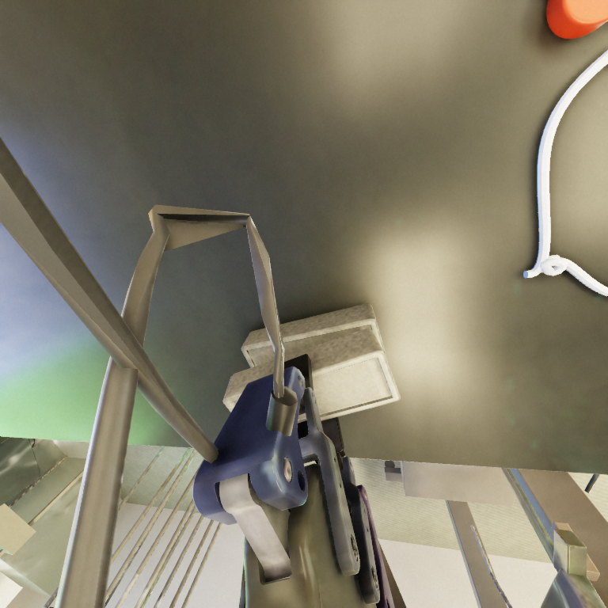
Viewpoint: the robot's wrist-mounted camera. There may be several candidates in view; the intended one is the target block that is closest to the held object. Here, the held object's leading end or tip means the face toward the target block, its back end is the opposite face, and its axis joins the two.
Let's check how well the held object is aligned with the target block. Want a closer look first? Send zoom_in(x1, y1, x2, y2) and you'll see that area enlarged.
zoom_in(170, 230, 450, 510)
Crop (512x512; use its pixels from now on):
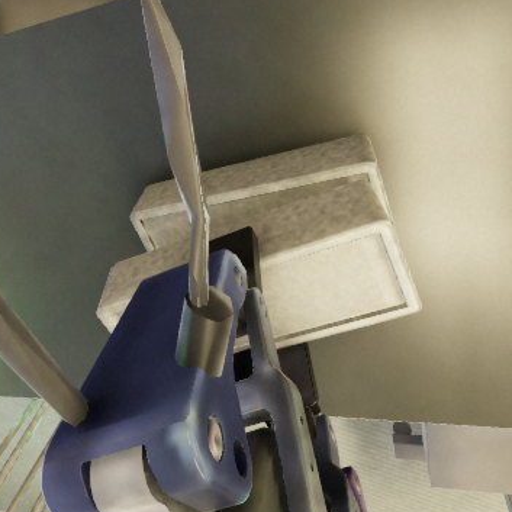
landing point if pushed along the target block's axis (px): (255, 244)
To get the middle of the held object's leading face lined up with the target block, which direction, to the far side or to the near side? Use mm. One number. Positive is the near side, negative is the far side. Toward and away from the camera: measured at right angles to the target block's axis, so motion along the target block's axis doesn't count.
7.4
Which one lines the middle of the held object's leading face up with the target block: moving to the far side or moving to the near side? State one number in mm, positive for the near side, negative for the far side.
7.4
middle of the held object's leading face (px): (251, 259)
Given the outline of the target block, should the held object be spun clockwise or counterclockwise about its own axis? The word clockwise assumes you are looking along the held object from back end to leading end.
clockwise
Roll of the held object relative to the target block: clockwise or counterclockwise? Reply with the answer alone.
counterclockwise
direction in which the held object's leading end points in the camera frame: [0.05, -0.41, 0.91]
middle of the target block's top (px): (256, 232)
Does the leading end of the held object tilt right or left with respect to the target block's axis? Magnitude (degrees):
left, 8 degrees
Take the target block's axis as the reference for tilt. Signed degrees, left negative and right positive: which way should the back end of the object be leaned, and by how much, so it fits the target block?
-8°
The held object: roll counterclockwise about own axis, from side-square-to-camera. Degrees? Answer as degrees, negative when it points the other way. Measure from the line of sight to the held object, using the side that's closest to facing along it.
26
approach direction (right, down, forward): [0.20, -0.39, 0.90]
